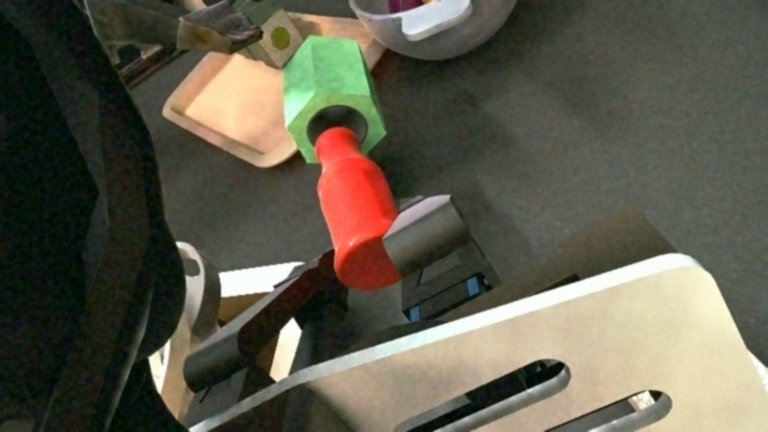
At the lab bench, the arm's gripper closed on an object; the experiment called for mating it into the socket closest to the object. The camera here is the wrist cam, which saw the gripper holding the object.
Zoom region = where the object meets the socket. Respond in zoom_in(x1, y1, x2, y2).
zoom_in(210, 20, 500, 310)
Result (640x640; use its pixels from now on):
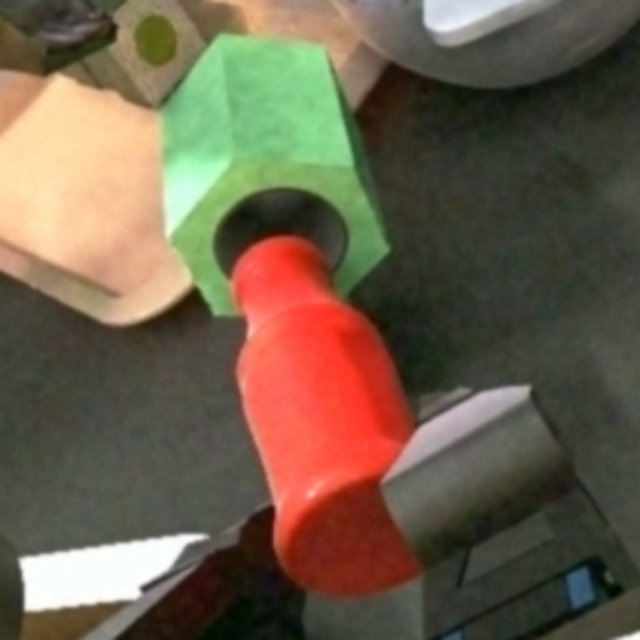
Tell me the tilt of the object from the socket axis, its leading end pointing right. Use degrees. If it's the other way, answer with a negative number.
-6.6
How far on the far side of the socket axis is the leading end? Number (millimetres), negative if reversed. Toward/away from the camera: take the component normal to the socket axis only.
+0.5
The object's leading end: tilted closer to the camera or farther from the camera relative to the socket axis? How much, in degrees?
2.9° farther
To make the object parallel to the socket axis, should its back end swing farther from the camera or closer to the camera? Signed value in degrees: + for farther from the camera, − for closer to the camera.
+2.9
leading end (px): x=279, y=275
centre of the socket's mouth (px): x=281, y=244
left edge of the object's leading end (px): x=230, y=286
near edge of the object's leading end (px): x=272, y=234
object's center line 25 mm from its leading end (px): x=305, y=348
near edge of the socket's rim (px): x=273, y=192
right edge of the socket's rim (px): x=343, y=235
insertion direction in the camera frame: [-0.16, -0.73, 0.66]
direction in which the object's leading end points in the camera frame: [-0.27, -0.67, 0.69]
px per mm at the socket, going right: 4.6
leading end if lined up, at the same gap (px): x=286, y=273
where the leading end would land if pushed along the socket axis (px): x=275, y=247
